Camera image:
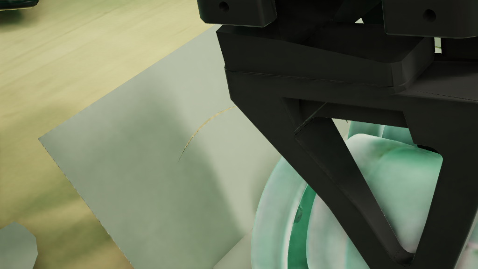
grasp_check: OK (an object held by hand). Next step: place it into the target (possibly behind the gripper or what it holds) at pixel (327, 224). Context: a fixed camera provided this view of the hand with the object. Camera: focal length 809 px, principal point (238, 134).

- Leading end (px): (343, 208)
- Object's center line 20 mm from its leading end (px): (405, 227)
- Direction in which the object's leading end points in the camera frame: [-0.83, -0.24, 0.50]
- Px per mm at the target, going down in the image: 3.3
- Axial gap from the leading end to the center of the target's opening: 0.26 cm
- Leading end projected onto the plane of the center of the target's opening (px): (336, 205)

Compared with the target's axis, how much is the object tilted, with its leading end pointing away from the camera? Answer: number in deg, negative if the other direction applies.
0

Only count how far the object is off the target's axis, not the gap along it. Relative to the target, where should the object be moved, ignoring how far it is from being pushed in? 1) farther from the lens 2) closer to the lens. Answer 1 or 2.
2

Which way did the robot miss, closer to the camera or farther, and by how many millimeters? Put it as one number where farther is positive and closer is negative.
+2.2 mm
